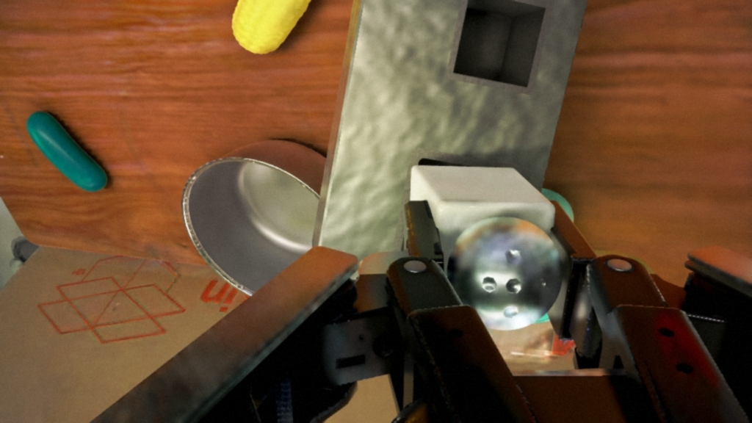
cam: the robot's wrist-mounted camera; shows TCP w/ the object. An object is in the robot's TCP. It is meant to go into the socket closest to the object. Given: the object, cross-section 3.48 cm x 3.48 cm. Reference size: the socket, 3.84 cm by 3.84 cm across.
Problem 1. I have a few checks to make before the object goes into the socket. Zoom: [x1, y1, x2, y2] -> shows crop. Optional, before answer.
[300, 0, 680, 380]
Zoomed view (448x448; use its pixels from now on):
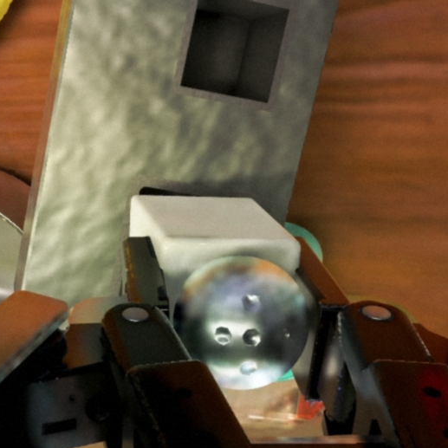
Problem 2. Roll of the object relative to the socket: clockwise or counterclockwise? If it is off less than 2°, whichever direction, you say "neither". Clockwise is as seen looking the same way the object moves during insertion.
Counterclockwise
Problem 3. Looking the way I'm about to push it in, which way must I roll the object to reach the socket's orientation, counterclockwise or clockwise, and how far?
Clockwise, 9°.
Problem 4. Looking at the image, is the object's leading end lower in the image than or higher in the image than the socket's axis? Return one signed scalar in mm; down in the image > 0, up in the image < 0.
-3.9
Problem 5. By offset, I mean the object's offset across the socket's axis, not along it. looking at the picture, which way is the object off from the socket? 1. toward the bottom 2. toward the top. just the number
2
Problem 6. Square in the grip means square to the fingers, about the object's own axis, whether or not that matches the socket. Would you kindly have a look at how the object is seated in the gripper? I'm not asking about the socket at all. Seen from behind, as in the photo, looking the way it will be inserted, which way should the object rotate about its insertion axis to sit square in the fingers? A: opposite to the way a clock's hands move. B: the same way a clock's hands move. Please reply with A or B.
A
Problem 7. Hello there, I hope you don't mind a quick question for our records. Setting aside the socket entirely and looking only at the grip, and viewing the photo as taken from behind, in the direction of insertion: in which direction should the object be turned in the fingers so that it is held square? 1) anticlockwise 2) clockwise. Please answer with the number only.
1
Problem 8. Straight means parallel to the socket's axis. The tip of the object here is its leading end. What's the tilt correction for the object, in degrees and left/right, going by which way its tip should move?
6° left
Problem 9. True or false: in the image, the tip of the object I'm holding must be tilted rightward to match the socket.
False
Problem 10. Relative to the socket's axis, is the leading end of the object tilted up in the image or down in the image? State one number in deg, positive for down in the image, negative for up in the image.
3
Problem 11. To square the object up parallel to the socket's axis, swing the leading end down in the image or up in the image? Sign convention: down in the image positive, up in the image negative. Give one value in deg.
-3
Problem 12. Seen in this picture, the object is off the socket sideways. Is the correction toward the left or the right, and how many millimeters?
Toward the right, 3.8 mm
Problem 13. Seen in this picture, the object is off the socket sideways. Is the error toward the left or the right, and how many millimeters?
Toward the left, 3.8 mm
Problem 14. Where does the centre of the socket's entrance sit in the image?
[188, 257]
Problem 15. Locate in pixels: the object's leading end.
[189, 256]
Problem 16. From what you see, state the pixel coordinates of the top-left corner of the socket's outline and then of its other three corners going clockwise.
[140, 185], [261, 207], [233, 325], [116, 307]
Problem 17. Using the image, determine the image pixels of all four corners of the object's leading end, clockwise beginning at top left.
[130, 194], [254, 197], [246, 317], [126, 314]
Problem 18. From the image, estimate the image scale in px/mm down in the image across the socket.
3.2
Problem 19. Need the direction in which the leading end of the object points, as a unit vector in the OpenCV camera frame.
[-0.01, -0.17, 0.98]
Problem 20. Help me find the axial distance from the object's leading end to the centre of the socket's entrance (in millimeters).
15.6
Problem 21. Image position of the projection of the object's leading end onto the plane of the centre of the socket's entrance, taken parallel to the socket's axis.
[176, 245]
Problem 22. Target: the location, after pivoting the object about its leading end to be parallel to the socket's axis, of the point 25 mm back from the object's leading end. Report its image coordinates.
[213, 279]
